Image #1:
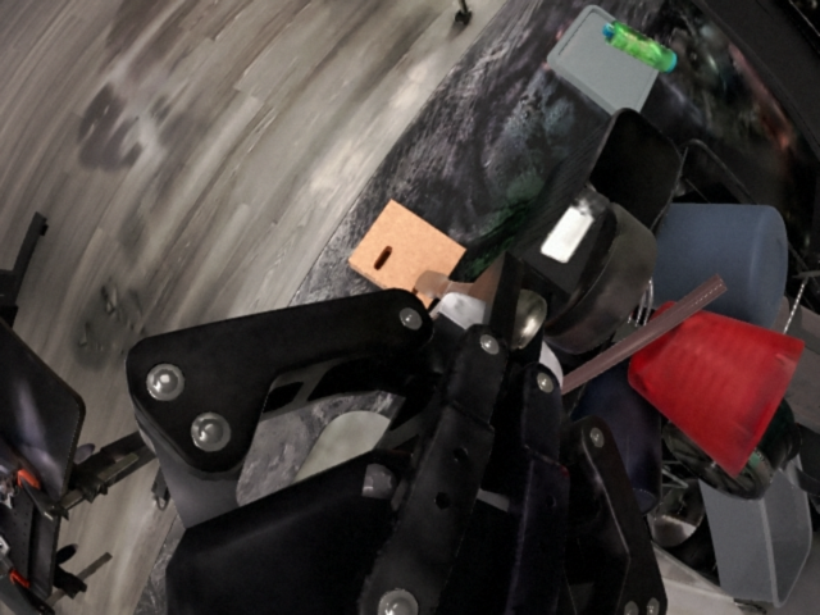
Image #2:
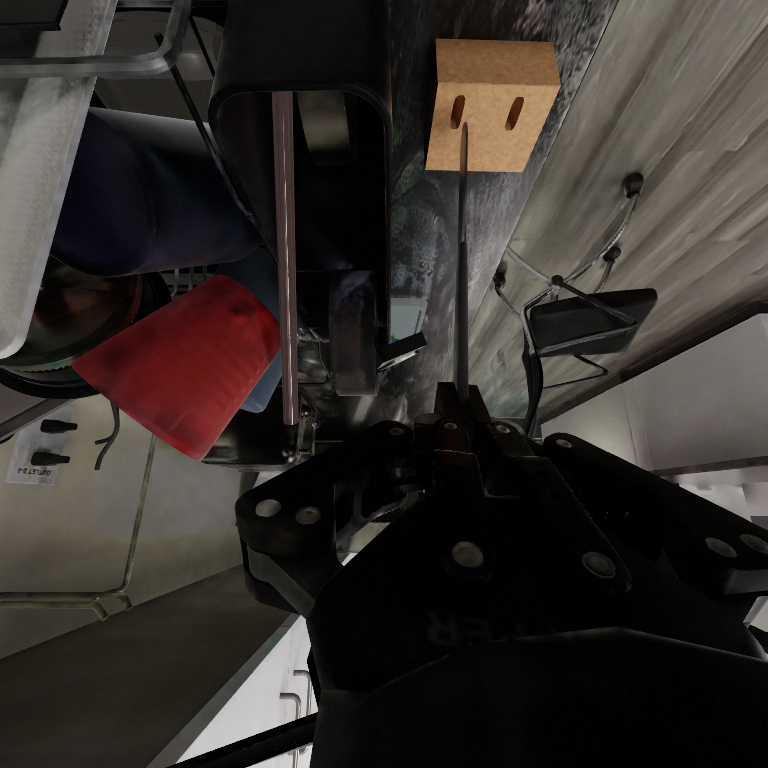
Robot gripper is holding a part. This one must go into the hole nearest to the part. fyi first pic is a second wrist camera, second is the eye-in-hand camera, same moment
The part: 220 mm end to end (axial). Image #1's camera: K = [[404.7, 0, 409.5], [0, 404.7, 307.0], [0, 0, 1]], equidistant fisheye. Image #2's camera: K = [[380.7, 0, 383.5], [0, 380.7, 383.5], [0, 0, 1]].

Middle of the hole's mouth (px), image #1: (421,283)
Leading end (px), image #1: (419,278)
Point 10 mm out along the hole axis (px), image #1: (422,282)
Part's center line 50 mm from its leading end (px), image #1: (428,283)
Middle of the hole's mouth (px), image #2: (457,112)
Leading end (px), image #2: (464,127)
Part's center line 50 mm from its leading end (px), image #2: (463,180)
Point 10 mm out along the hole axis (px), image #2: (458,124)
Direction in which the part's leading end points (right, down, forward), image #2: [0.10, -0.90, 0.43]
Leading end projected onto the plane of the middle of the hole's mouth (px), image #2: (463,114)
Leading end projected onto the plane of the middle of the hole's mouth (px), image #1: (417,279)

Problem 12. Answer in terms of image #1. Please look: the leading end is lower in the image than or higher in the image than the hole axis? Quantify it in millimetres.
Higher, 3 mm

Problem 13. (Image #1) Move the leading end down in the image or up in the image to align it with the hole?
Down

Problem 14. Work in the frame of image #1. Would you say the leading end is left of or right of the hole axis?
Left

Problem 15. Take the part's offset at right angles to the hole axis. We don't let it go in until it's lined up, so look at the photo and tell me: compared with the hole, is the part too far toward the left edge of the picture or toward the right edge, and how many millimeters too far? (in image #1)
Toward the left edge, 3 mm

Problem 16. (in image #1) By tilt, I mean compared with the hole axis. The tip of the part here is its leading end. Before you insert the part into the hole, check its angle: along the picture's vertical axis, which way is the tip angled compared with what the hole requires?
Up

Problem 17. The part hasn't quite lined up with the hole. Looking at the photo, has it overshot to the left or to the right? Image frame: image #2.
It has overshot to the right.

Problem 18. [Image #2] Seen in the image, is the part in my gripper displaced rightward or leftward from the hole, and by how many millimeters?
Rightward, 4 mm
